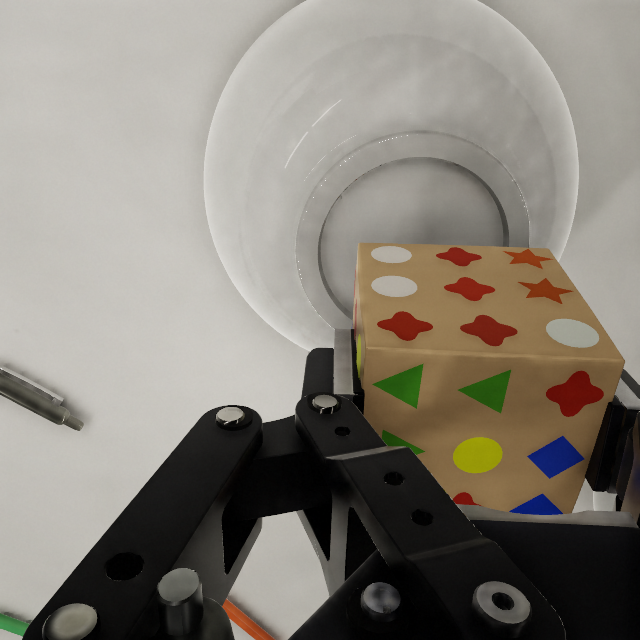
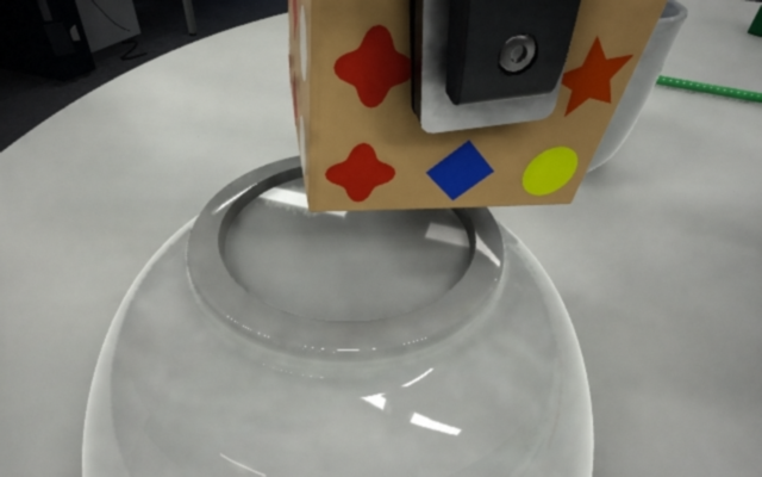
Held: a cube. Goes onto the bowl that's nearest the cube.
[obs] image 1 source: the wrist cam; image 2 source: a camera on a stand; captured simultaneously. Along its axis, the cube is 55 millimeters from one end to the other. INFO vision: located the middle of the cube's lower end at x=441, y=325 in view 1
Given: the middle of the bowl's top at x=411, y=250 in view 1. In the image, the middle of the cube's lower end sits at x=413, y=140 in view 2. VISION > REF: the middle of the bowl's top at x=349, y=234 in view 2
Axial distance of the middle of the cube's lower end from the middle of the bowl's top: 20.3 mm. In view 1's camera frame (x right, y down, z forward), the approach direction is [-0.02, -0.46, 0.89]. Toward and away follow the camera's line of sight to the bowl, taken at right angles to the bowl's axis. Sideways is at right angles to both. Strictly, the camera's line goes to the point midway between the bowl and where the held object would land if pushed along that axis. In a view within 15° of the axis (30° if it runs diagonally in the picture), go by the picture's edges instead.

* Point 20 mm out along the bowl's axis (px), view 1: x=422, y=275
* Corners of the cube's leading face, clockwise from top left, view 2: x=289, y=87, x=479, y=93, x=571, y=208, x=307, y=216
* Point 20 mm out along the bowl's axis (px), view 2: x=349, y=161
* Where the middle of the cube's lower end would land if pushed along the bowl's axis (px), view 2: x=406, y=211
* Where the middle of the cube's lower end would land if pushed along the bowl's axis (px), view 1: x=429, y=296

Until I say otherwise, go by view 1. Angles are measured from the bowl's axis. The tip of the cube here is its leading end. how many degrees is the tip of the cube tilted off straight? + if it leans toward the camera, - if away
+2.4°

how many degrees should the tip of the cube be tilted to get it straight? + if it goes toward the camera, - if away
-2.4°

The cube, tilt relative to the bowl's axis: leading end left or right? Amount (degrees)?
4.3° right

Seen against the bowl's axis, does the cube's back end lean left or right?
Left

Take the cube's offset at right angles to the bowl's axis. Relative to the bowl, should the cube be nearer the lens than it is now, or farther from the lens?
Nearer

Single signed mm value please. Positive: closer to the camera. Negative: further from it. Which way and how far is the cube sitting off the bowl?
-18

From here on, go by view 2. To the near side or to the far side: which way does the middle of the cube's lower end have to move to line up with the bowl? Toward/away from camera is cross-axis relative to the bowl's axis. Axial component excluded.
Near side

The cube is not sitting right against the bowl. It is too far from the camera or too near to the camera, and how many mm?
Too far from the camera, by 11 mm.
